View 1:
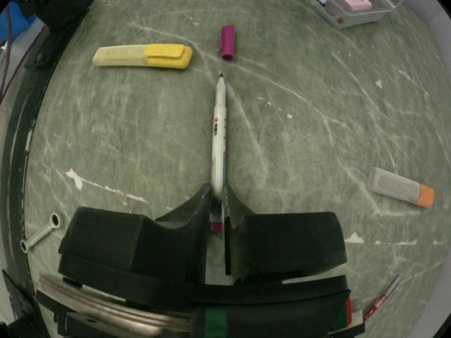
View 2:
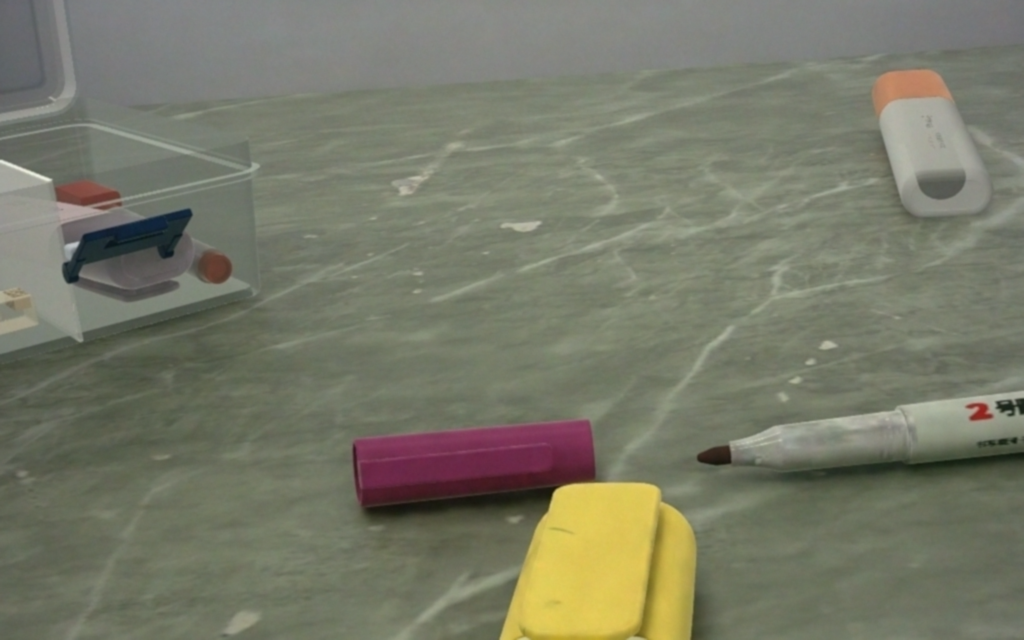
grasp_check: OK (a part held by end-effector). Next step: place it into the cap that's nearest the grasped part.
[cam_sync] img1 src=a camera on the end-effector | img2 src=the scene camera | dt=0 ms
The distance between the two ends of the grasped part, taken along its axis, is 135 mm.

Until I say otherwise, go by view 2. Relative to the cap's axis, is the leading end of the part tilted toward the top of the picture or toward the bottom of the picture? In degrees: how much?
Down, 1°
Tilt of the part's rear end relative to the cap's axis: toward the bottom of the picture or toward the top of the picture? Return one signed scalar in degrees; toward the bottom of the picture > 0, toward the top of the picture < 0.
-1
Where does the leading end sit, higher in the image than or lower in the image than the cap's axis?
Lower
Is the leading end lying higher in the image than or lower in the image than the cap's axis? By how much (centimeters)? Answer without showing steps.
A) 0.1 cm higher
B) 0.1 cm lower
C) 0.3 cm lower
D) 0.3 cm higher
C
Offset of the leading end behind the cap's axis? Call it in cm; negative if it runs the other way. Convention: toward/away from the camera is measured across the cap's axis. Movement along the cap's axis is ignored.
-0.4
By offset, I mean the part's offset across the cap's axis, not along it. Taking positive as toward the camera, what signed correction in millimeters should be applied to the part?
-4 mm
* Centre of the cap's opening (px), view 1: [227, 57]
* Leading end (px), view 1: [221, 73]
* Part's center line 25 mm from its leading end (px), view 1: [220, 97]
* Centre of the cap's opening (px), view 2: [592, 449]
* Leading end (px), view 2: [696, 458]
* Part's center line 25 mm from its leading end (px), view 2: [843, 441]
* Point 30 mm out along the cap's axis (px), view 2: [765, 432]
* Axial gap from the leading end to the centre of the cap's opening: 1.7 cm
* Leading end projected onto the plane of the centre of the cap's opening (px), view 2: [595, 468]
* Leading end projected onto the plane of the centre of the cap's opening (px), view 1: [222, 58]
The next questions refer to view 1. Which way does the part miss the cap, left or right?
left
